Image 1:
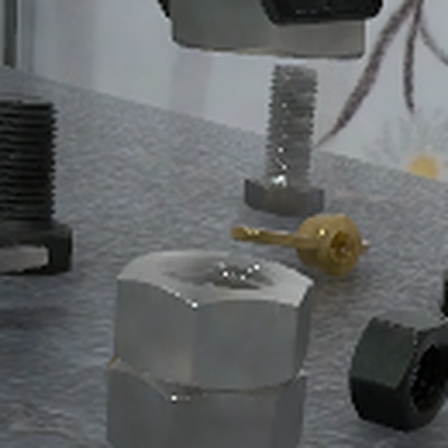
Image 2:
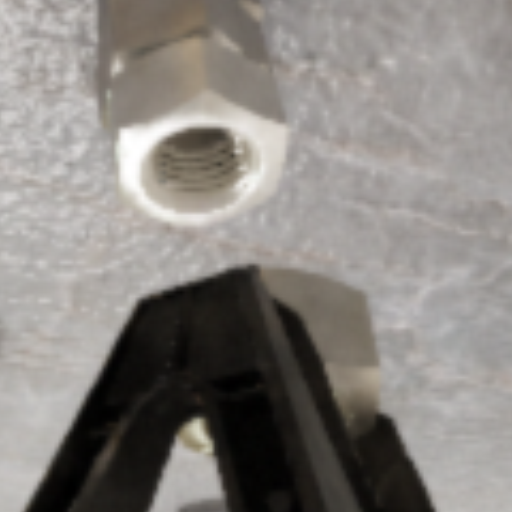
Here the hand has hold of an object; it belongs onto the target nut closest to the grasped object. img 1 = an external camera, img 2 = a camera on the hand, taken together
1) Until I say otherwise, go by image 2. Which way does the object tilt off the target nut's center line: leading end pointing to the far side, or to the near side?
far side

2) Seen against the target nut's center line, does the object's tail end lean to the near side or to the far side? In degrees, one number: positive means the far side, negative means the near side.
-2

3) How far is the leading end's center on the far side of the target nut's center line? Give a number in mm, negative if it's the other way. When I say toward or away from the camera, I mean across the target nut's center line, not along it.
-2.0

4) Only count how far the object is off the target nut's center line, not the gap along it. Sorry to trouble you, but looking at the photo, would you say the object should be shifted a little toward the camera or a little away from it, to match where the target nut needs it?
away

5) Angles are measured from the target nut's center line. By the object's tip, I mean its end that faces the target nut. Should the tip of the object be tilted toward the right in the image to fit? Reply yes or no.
no

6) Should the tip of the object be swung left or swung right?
It should be swung left.
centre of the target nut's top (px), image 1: [221, 270]
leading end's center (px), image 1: [270, 52]
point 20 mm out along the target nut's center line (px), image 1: [232, 121]
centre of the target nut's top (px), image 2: [202, 170]
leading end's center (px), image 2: [267, 327]
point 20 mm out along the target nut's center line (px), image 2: [224, 284]
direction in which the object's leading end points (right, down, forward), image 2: [-0.09, -0.85, 0.53]
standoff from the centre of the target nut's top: 29.3 mm
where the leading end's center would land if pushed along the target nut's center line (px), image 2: [229, 154]
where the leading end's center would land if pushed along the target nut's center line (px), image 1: [252, 270]
